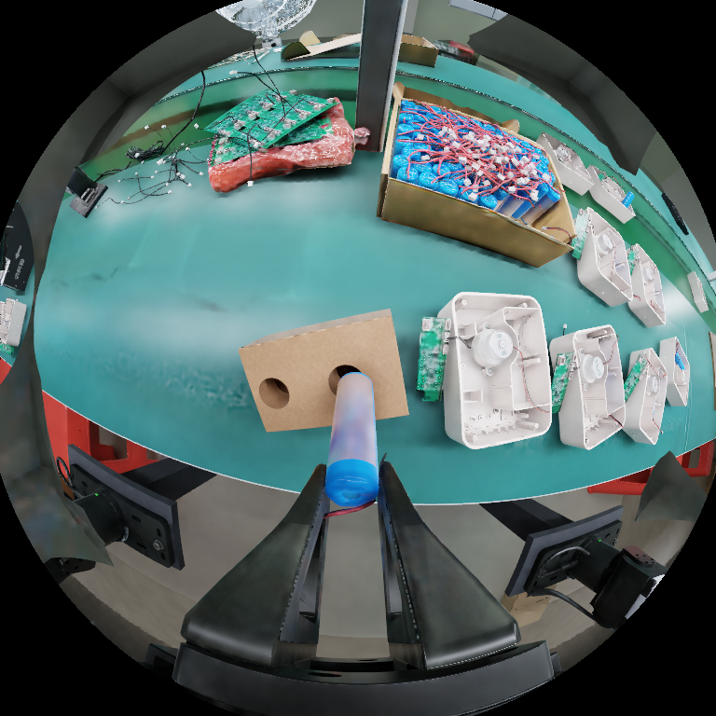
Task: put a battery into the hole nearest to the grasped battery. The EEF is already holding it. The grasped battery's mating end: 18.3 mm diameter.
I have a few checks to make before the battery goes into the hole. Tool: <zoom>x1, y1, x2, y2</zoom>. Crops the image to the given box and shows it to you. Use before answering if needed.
<zoom>280, 330, 460, 510</zoom>
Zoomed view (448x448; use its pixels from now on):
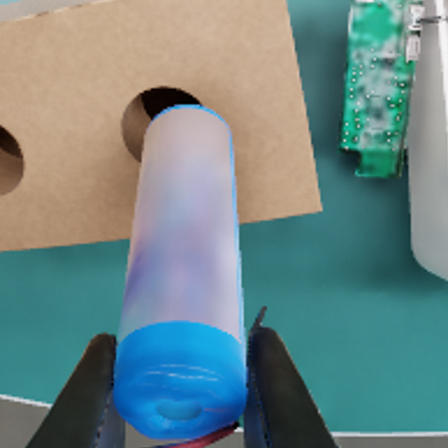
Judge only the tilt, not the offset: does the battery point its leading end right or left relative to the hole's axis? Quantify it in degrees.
9 deg left
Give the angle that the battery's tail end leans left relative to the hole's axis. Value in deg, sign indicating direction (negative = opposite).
-9
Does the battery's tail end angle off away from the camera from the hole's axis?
yes
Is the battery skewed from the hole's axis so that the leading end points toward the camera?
yes
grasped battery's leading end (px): (188, 139)
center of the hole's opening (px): (166, 130)
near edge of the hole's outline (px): (180, 89)
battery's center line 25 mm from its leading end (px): (185, 217)
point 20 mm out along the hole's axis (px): (150, 169)
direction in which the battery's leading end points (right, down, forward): [0.01, -0.47, 0.89]
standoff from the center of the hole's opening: 3 mm
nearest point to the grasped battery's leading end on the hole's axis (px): (164, 136)
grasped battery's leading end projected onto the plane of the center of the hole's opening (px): (190, 133)
